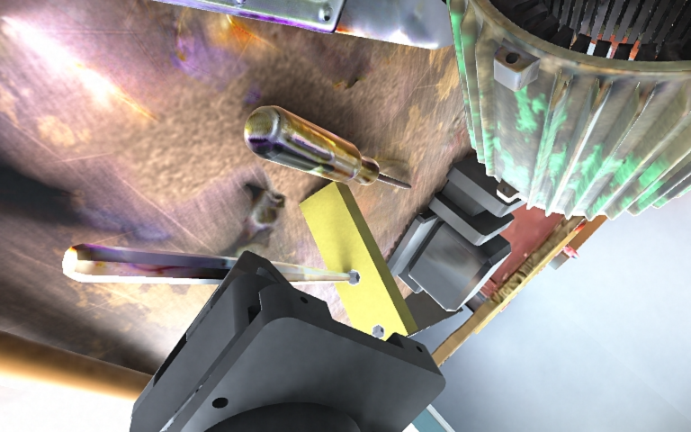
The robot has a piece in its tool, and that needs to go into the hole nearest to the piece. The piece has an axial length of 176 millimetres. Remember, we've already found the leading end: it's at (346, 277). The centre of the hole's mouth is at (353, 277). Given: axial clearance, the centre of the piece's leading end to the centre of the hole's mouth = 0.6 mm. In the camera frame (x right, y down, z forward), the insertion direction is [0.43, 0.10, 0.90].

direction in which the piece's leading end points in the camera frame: [0.53, 0.16, 0.84]
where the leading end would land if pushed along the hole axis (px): (347, 277)
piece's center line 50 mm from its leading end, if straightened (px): (309, 280)
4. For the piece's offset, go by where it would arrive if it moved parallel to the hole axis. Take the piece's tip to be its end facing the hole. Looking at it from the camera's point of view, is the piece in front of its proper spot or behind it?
behind
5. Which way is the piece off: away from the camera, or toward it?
away
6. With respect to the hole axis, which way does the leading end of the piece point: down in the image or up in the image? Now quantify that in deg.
down, 4 degrees
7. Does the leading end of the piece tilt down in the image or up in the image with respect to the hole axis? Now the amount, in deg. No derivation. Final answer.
down, 4 degrees
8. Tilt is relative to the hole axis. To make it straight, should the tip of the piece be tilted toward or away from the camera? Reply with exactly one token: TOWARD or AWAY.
AWAY
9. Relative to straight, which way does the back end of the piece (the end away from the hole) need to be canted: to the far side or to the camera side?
Camera side
